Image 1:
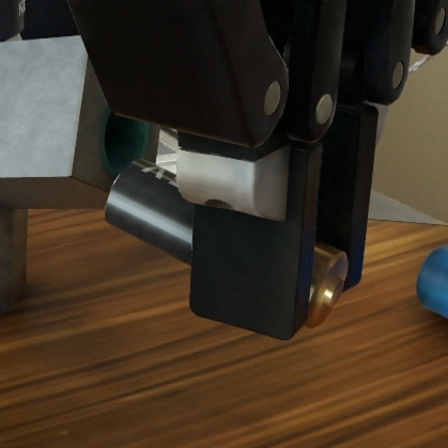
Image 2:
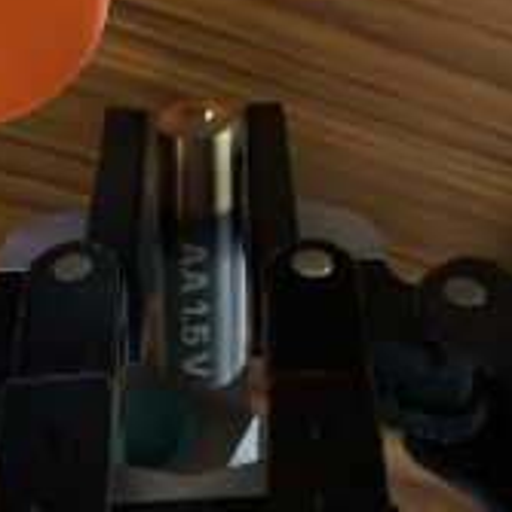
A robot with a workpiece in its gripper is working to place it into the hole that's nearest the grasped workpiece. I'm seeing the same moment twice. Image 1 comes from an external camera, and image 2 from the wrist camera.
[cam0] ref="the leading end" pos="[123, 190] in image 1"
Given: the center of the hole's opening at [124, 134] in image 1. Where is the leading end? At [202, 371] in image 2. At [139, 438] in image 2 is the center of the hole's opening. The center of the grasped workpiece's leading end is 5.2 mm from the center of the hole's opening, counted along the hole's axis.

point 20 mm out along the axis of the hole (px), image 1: [206, 131]
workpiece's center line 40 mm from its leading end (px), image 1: [294, 271]
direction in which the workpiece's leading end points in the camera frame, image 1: [-0.83, -0.41, 0.39]
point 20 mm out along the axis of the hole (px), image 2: [132, 375]
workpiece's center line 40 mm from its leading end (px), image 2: [200, 160]
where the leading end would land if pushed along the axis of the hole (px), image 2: [203, 387]
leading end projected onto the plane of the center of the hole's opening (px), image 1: [102, 190]
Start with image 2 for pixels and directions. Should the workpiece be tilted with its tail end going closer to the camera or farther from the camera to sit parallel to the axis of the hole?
closer
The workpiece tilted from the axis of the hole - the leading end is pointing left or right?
left
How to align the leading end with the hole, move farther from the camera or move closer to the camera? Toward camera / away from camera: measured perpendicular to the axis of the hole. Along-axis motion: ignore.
closer
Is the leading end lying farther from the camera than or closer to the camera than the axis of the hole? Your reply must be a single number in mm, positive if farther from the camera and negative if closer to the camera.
8.0
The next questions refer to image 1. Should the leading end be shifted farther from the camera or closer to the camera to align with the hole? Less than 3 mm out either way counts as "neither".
farther
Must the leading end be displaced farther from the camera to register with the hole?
yes
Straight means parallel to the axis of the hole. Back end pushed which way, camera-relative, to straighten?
Toward the camera.
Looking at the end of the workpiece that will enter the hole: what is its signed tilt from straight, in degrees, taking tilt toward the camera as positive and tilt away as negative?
5.6°
